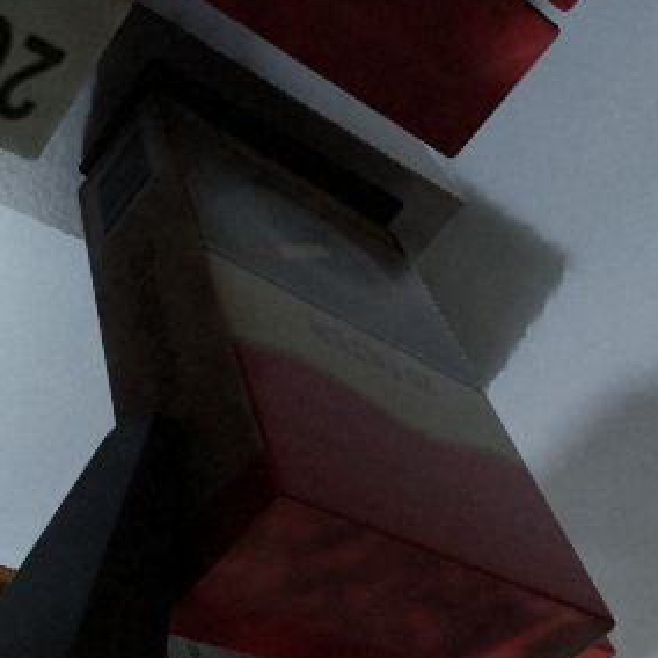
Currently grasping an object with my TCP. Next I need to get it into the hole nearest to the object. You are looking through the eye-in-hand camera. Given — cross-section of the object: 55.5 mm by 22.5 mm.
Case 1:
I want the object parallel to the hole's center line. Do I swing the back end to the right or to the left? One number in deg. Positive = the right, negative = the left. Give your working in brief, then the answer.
Leading end at (244, 213)
50 mm back along its center line: (318, 405)
If it were straight, that would be at (324, 401)
The difference has a component of 7.5 px to the left
At about 7.18 px/mm, that's 7.5 / 7.18 = 1.0 mm
Its back end leans asin(1.0 / 50) = 1° that way, so its leading end points to the right
Answer: 1
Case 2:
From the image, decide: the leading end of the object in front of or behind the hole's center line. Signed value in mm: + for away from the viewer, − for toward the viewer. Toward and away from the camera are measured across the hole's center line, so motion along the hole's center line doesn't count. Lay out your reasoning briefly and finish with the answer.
Leading end at (244, 213), hole at (250, 188)
Gap along the axis ≈ 2.8 mm
Pushed straight in, it lands at (240, 205)
Its miss has a component of 11.5 px away from the viewer
Scale that way ≈ 4.74 px/mm
Offset = 11.5 / 4.74 = 2.4 mm
Answer: 2.4
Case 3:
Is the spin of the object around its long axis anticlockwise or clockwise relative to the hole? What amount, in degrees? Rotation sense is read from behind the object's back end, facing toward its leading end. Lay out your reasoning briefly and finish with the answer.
Across its leading end, its midline runs from (206, 259) to (283, 164)
Matched to the hole, that would run from (208, 259) to (282, 164)
So it's rolled about 2° clockwise
Answer: clockwise, 2 degrees
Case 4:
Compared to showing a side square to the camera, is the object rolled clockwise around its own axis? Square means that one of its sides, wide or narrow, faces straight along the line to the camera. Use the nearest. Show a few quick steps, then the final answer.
Across its leading end, its midline runs from (206, 259) to (283, 164)
Square to the camera, that would run from (184, 236) to (304, 190)
So it's rolled about 34° anticlockwise
Answer: no
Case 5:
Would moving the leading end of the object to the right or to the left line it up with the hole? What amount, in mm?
right, 2.7 mm
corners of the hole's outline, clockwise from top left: (152, 54), (406, 203), (328, 295), (75, 171)
